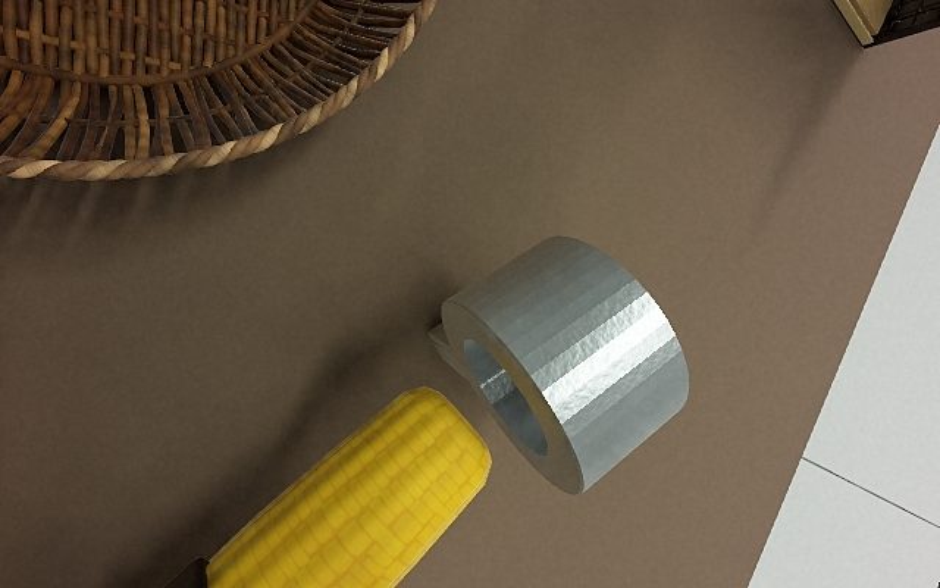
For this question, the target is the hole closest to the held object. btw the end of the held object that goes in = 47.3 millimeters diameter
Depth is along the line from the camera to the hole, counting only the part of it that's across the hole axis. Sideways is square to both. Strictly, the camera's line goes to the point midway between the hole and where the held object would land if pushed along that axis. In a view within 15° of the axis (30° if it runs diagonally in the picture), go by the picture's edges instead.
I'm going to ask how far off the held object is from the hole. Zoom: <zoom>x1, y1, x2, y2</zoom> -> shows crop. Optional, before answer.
<zoom>190, 128, 650, 588</zoom>
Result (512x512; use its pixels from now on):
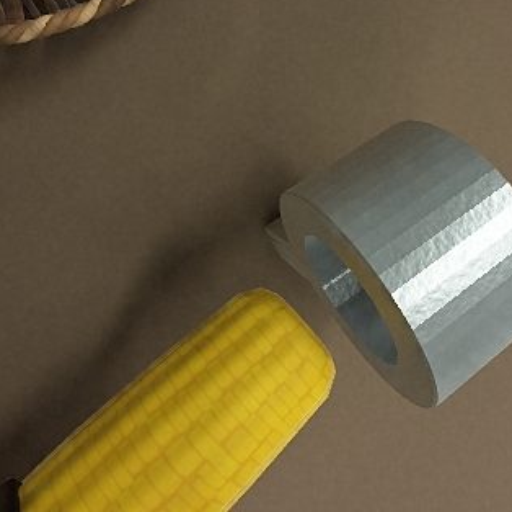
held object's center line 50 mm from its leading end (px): (188, 433)

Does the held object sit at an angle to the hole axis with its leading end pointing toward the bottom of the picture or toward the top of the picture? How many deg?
up, 8.2 degrees
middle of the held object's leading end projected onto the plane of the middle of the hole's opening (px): (341, 295)
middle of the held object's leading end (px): (303, 322)

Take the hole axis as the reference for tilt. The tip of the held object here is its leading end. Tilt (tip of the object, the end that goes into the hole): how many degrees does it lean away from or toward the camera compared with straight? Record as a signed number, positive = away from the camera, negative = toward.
-3.7°

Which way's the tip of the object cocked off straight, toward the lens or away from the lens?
Toward
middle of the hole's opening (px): (347, 299)
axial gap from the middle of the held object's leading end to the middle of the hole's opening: 16 mm
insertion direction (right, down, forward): [0.81, -0.51, 0.29]

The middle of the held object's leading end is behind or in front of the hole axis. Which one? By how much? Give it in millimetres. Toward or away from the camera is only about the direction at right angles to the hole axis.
Unclear from this view: probably between 2 mm behind and 13 mm behind. A closer look or another angle would help.
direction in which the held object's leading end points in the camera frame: [0.73, -0.63, 0.25]
